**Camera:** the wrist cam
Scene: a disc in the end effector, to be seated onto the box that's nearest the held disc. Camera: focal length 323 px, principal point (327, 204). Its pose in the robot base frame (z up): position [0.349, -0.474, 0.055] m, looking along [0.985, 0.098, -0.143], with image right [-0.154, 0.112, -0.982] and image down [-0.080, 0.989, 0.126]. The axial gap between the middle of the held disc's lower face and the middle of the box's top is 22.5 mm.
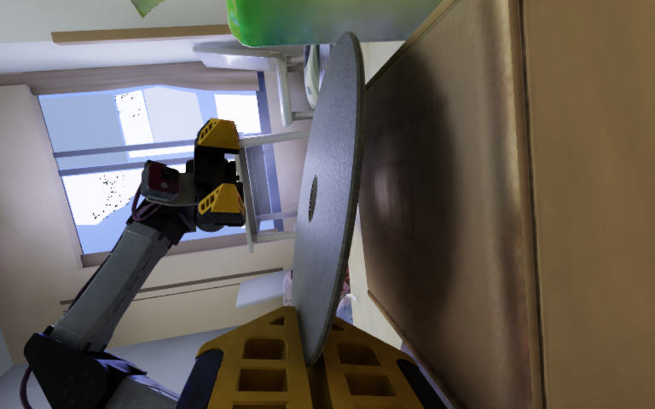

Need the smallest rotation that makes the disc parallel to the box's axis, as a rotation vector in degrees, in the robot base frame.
[-15, 1, 0]

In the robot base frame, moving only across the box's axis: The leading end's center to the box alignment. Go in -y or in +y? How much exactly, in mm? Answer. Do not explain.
+y, 7.2 mm

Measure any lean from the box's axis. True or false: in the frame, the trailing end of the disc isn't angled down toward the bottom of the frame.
True

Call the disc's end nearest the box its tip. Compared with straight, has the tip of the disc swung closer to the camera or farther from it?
farther

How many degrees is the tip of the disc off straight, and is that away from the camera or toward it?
3°, away from the camera

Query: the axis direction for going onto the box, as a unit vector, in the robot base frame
[0.00, 0.00, -1.00]

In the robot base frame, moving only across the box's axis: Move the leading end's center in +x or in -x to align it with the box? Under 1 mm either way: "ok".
-x

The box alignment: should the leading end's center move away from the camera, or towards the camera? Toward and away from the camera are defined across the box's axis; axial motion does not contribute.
towards

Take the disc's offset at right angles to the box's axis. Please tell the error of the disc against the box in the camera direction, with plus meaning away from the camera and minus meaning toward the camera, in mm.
+7.9 mm
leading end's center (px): (320, 199)
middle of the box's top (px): (396, 215)
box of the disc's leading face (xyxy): [297, 34, 368, 365]
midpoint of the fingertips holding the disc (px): (300, 321)
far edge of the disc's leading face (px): (303, 204)
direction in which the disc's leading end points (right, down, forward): [0.98, 0.13, 0.18]
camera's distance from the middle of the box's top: 10.5 cm
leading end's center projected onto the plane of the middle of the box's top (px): (384, 191)
